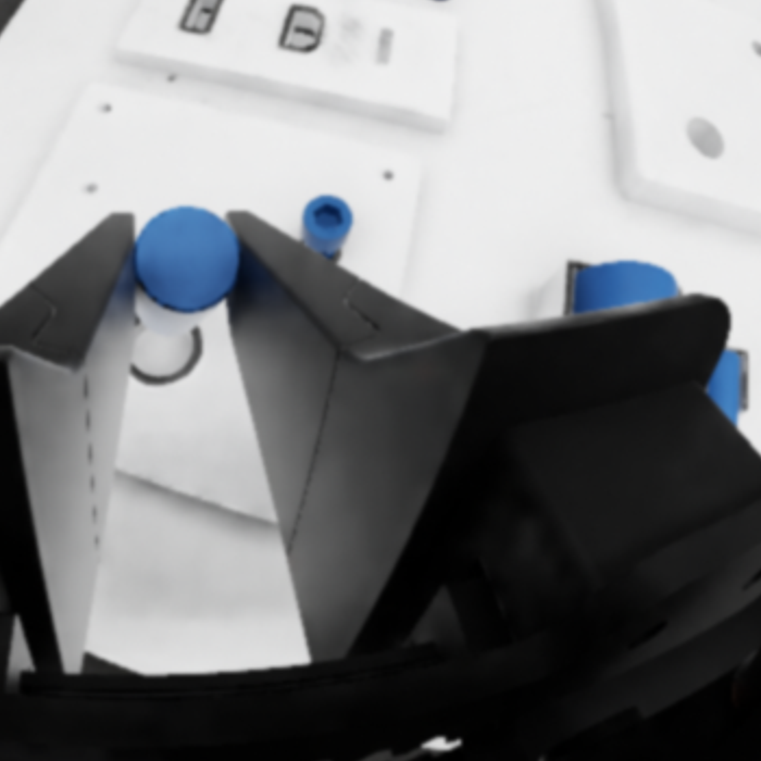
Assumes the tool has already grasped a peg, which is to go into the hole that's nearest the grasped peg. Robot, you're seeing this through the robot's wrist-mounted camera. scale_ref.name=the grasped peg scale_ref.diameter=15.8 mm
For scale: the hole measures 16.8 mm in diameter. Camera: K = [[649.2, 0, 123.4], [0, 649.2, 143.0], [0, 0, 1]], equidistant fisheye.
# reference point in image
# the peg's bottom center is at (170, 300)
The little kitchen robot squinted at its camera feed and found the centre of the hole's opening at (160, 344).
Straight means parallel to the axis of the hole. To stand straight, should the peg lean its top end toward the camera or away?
away
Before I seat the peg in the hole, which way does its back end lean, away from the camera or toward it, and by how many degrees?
Toward the camera, by 16 degrees.
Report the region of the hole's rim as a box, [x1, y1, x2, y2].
[127, 314, 193, 376]
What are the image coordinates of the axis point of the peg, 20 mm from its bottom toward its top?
(175, 287)
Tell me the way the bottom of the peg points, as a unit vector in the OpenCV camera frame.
[0.02, 0.36, 0.93]
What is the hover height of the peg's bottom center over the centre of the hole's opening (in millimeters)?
27 mm
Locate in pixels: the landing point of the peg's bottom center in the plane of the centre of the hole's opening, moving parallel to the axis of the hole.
(179, 339)
